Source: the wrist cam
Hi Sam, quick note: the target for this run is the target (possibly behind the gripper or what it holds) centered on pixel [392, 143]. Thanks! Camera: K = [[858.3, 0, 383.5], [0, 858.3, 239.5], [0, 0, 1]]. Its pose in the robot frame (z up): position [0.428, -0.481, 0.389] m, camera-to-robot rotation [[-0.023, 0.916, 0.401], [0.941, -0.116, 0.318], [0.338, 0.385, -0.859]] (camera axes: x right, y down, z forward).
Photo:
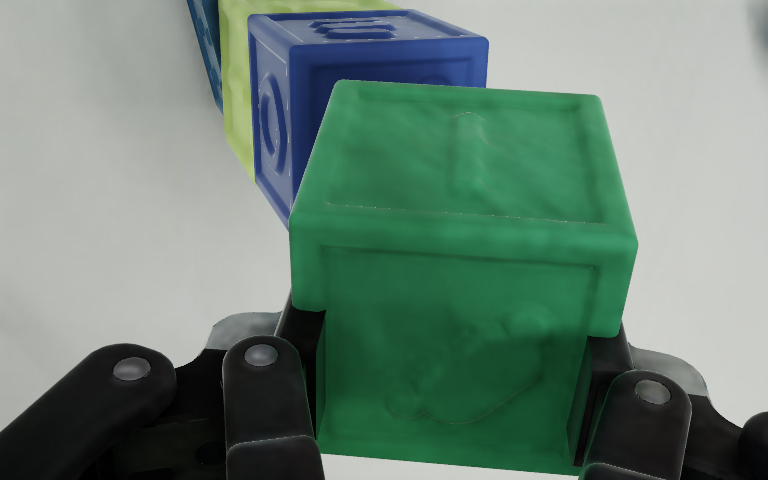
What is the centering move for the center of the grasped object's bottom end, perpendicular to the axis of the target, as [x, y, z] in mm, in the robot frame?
[0.1, -0.2, 0.0]
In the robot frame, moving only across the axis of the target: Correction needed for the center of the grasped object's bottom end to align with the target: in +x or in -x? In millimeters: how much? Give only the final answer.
+x, 0.1 mm
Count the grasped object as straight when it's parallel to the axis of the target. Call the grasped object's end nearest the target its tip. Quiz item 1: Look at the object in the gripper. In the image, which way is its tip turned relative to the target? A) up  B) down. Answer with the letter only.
A
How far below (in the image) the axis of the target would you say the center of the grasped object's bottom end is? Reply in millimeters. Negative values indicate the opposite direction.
-0.1
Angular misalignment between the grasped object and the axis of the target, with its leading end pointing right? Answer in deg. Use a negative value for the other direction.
25
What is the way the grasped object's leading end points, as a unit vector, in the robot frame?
[-0.18, 0.41, -0.89]
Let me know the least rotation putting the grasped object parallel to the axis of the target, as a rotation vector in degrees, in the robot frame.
[-25, -11, 0]
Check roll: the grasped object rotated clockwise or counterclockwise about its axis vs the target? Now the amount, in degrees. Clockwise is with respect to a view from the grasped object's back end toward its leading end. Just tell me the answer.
counterclockwise, 1 deg
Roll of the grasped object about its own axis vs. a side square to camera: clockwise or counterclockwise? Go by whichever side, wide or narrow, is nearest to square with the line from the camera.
clockwise
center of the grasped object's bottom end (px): [457, 196]
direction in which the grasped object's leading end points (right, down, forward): [0.09, -0.56, 0.82]
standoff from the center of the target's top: 41.2 mm
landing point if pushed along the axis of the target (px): [393, 143]
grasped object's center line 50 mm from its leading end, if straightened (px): [578, 297]
